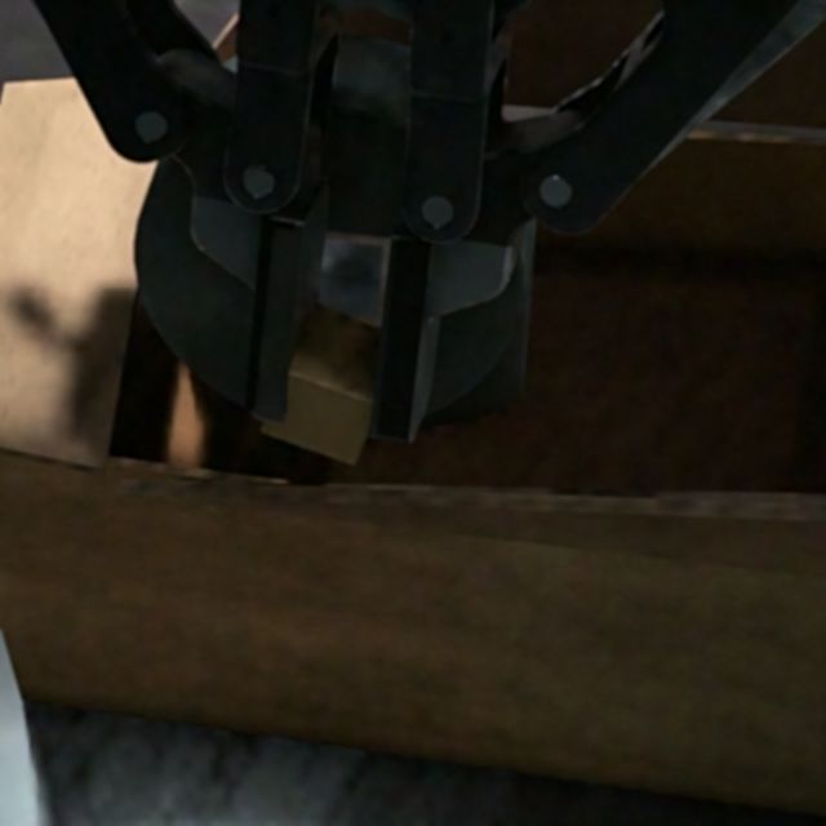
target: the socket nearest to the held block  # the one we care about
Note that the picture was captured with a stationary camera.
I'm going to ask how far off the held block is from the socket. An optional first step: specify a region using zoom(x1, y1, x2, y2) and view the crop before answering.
zoom(190, 130, 540, 480)
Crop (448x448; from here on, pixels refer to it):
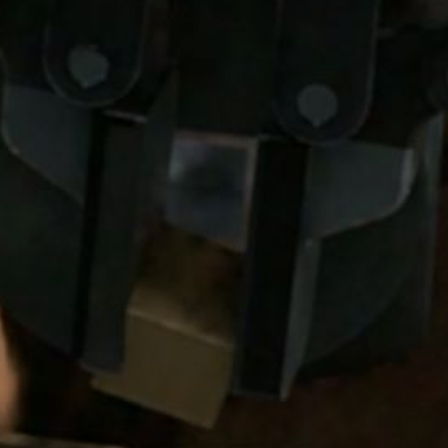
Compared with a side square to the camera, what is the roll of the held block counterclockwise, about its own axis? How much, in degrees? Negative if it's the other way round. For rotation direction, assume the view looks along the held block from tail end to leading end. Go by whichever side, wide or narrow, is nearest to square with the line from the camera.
+1
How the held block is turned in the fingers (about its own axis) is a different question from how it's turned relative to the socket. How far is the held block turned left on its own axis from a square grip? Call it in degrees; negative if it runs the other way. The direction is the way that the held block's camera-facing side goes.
-15
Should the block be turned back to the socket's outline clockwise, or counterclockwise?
counterclockwise
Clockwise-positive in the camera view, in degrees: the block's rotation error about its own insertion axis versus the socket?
15°
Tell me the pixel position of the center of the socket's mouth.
(176,187)
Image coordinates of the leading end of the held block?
(197,280)
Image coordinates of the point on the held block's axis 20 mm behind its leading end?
(159,368)
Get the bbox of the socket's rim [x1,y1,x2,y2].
[106, 131, 247, 241]
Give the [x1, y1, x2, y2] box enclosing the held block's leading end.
[120, 214, 275, 345]
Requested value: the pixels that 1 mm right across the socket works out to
7.2
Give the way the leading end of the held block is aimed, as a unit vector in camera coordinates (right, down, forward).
[0.23, -0.59, 0.77]
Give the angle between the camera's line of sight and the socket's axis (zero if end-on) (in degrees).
36°
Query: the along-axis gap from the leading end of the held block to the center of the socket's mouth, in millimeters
20.6 mm
